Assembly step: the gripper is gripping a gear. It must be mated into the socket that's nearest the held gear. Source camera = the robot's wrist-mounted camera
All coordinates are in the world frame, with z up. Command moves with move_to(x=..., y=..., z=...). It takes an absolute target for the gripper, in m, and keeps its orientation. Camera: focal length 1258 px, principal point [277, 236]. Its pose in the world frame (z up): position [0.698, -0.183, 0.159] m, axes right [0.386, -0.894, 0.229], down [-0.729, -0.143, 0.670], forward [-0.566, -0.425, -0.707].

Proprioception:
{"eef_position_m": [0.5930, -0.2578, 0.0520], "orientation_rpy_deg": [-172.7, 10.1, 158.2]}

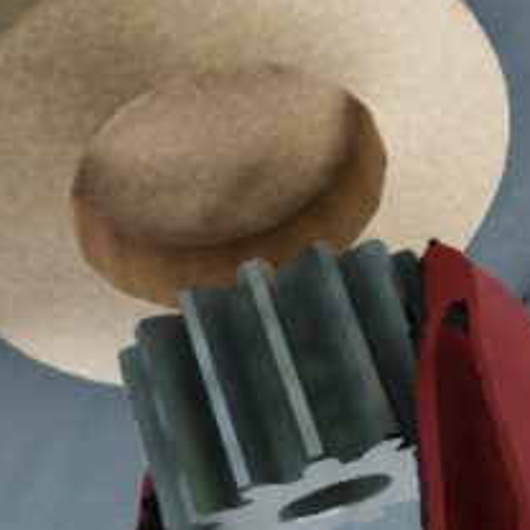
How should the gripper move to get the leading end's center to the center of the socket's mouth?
move_to(x=0.5930, y=-0.2575, z=0.0270)
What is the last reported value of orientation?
[-172.7, 10.1, 158.2]
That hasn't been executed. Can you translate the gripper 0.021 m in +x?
move_to(x=0.6140, y=-0.2578, z=0.0520)
